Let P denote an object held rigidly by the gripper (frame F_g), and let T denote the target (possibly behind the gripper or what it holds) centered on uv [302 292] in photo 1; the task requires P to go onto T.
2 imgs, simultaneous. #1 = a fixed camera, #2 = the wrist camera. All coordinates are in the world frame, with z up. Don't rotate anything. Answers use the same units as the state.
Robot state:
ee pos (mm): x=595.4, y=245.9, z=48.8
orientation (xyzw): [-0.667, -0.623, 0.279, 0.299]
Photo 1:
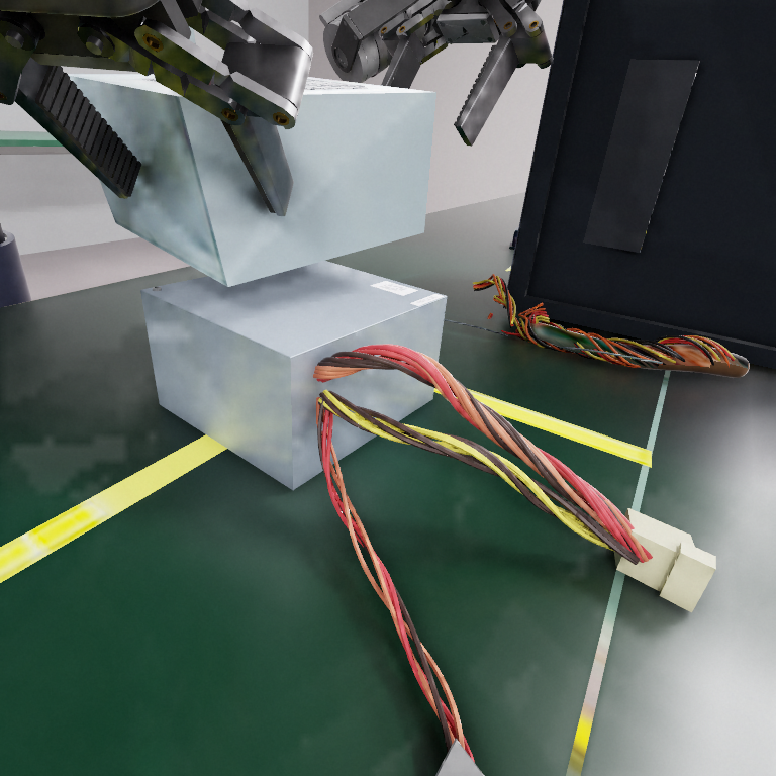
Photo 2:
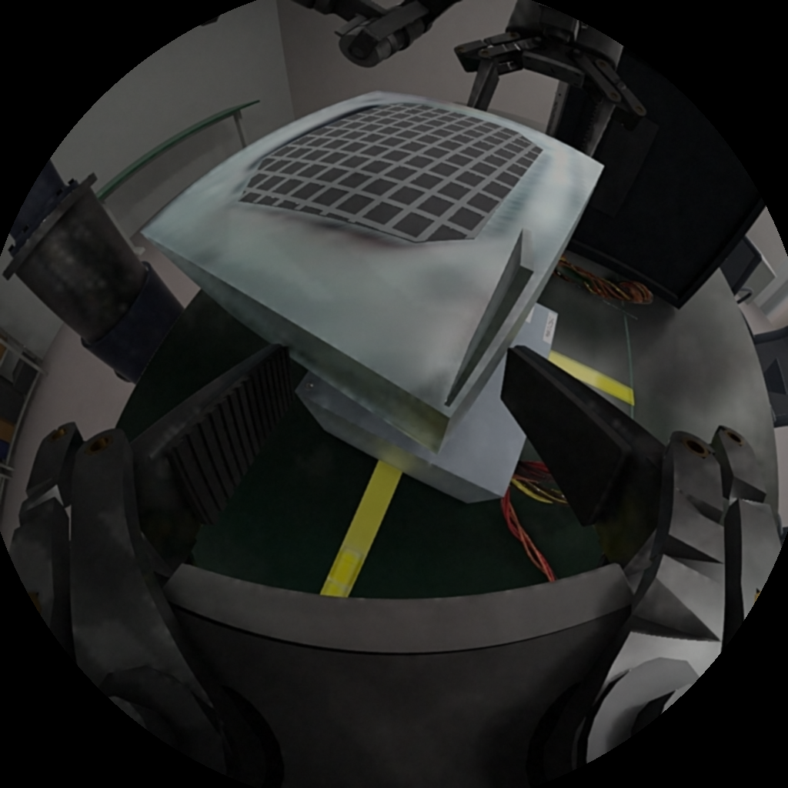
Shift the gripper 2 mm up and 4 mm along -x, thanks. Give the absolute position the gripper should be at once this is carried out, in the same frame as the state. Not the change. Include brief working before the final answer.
Now at x=595.4, y=245.9, z=48.8
Move by x=-4.0, y=0.0, z=2.0
x: 595.4 - 4.0 = 591.4
y: 245.9 + 0.0 = 245.9
z: 48.8 + 2.0 = 50.8
Answer: x=591.4, y=245.9, z=50.8

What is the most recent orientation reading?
[-0.667, -0.623, 0.279, 0.299]
